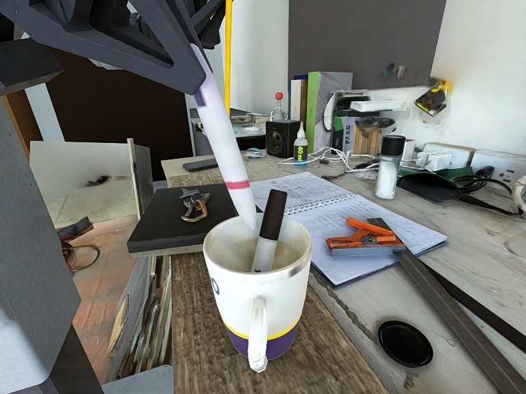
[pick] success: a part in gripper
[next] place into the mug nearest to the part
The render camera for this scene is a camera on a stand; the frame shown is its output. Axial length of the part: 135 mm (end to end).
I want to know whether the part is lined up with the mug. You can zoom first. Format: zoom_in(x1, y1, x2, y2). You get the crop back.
zoom_in(160, 140, 360, 340)
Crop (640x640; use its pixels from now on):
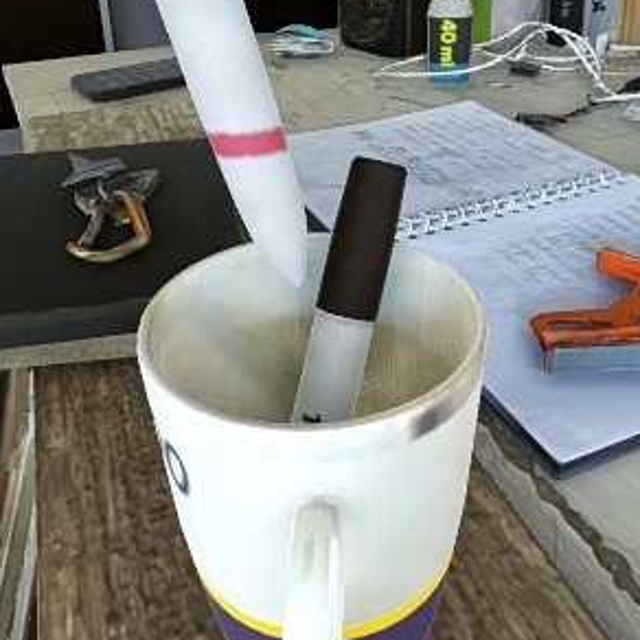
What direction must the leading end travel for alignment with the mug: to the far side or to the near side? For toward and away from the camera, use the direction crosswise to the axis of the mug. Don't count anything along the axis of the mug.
Near side
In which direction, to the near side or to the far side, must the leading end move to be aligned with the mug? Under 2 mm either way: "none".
Near side
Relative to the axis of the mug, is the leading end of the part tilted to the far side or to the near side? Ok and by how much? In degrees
12.6° to the far side
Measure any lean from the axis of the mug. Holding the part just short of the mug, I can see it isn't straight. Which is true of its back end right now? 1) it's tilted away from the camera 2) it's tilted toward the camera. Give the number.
2
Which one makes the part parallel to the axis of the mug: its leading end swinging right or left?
Left
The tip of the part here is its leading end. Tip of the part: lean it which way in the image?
Left
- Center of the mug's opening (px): [311, 315]
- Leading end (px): [298, 285]
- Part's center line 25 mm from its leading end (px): [273, 212]
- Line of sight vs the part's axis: 48.2°
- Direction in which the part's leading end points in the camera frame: [0.23, 0.78, 0.58]
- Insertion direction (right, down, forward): [0.03, 0.92, 0.39]
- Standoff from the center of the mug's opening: 1.4 mm
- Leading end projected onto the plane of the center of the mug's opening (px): [299, 290]
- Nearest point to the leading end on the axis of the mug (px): [311, 310]
